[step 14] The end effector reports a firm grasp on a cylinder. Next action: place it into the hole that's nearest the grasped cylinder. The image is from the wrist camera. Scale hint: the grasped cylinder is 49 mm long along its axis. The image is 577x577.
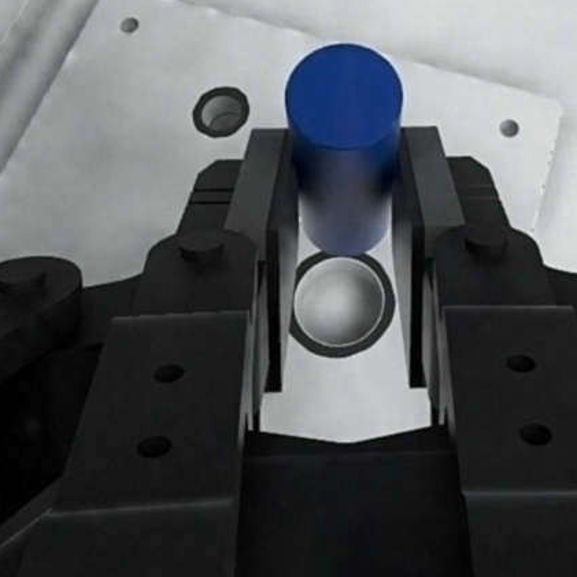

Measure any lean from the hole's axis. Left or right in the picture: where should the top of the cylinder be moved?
Left

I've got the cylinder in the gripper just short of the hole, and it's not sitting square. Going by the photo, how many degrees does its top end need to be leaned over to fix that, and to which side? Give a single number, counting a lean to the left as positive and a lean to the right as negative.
2.8°

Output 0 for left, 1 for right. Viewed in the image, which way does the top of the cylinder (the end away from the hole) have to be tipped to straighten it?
0

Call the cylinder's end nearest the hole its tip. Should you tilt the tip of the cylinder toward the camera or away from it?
toward

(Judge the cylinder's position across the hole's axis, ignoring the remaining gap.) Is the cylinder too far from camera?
Yes

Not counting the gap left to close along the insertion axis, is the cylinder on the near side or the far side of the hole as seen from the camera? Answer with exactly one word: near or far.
far

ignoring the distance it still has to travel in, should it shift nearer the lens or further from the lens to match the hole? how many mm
nearer the lens, 7 mm

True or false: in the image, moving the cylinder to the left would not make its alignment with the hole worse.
True

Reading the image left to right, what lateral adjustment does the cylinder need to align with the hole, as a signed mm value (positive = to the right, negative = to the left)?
-4 mm

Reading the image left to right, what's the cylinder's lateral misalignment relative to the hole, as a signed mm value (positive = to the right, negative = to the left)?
+4 mm
